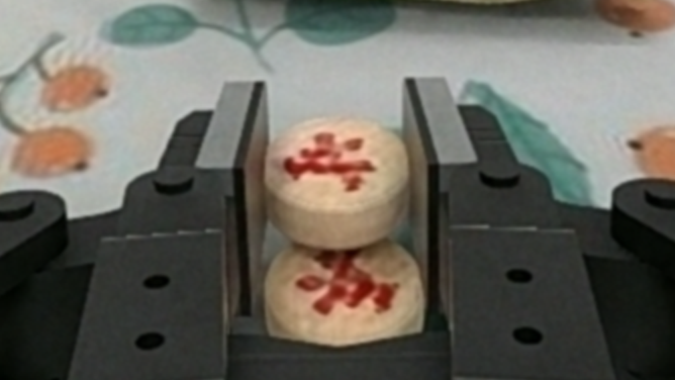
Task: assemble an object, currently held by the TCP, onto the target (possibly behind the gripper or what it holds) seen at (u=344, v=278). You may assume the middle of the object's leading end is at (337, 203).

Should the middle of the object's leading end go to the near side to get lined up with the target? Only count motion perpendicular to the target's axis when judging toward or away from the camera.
yes

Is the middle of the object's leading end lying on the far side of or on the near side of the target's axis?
far side

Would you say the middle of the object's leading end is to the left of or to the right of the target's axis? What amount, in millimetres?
0.8 mm left

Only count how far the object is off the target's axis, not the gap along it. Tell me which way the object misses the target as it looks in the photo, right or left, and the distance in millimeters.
Left, 0.8 millimeters
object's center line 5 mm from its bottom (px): (336, 179)
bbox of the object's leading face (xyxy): [263, 158, 411, 254]
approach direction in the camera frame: [0.03, 0.88, 0.47]
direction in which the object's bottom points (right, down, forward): [0.04, 0.89, 0.46]
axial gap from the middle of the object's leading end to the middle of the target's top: 2.6 mm
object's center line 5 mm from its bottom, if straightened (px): (337, 179)
